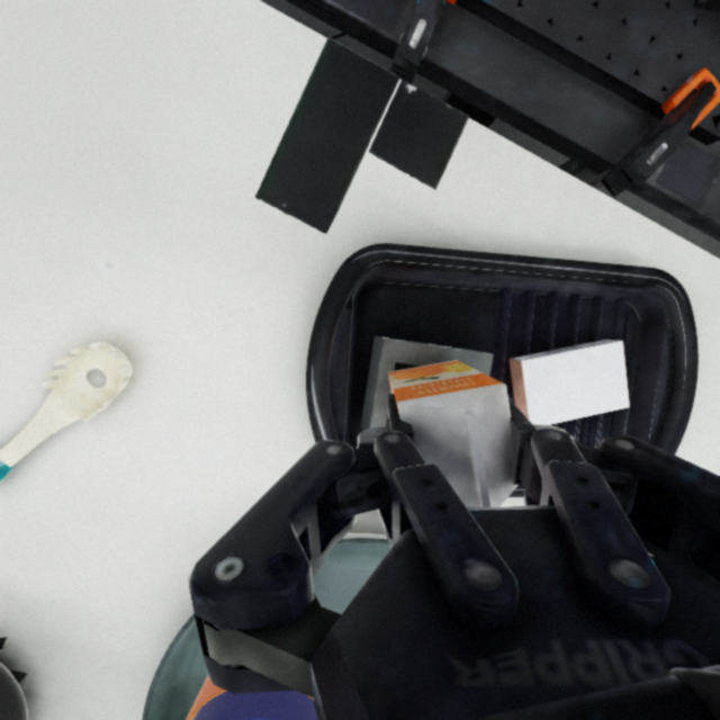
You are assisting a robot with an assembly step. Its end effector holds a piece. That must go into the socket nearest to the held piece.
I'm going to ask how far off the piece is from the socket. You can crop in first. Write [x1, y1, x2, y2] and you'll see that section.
[290, 260, 610, 580]
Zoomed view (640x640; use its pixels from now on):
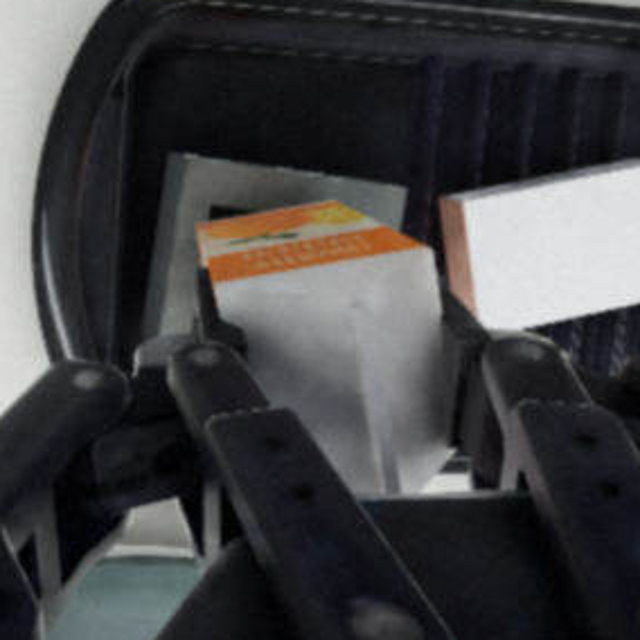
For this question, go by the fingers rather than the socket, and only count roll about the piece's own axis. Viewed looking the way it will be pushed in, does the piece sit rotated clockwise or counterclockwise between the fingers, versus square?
counterclockwise
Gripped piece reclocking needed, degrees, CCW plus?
-9°
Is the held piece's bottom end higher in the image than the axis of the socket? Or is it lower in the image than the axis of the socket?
higher
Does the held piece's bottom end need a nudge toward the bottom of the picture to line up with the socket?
yes
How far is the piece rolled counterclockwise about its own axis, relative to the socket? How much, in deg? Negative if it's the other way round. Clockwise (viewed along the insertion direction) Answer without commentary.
19
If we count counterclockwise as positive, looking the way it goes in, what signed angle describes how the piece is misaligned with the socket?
19°
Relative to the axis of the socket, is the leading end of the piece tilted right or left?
right
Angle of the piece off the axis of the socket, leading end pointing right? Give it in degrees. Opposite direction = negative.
8
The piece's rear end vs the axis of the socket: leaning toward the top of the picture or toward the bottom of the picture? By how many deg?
0 degrees
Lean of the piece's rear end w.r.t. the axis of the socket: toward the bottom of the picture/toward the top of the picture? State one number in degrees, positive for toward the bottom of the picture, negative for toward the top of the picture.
0
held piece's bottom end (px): (275, 275)
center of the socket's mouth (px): (268, 278)
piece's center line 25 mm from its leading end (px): (290, 296)
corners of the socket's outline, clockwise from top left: (210, 204), (345, 222), (323, 349), (190, 334)
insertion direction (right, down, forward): [-0.11, -0.10, 0.99]
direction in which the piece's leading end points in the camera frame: [0.03, -0.11, 0.99]
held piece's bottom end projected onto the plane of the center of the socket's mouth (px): (267, 270)
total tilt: 8 degrees
